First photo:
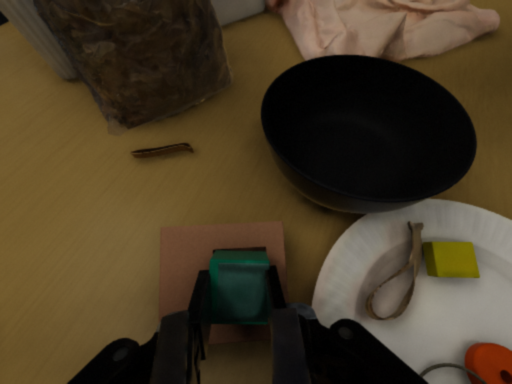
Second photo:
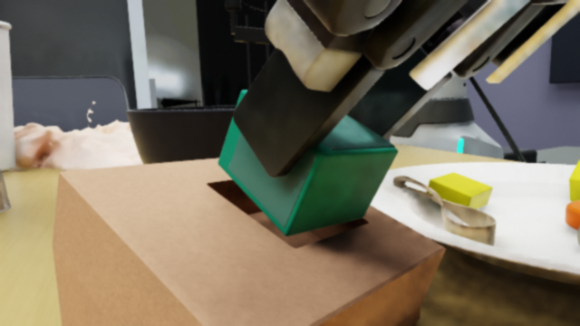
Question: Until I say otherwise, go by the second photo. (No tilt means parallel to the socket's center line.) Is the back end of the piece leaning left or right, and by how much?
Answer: Right, 6°
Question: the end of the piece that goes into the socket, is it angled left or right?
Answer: left
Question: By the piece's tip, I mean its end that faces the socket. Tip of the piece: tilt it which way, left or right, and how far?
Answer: 6° to the right
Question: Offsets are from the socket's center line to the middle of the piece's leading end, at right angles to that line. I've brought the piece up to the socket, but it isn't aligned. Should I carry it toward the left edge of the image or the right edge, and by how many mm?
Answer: The right edge, 0.7 mm
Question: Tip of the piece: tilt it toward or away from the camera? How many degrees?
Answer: Toward, 6°
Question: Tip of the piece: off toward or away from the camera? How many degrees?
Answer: Away, 6°
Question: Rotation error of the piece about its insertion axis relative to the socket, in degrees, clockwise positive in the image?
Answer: +5
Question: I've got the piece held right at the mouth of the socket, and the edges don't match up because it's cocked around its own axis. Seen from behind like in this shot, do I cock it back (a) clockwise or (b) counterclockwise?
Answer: b
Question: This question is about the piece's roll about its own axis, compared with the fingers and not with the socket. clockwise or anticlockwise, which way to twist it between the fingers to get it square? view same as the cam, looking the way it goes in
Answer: anticlockwise
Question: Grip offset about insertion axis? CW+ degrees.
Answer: +6°
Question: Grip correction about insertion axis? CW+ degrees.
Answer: -6°
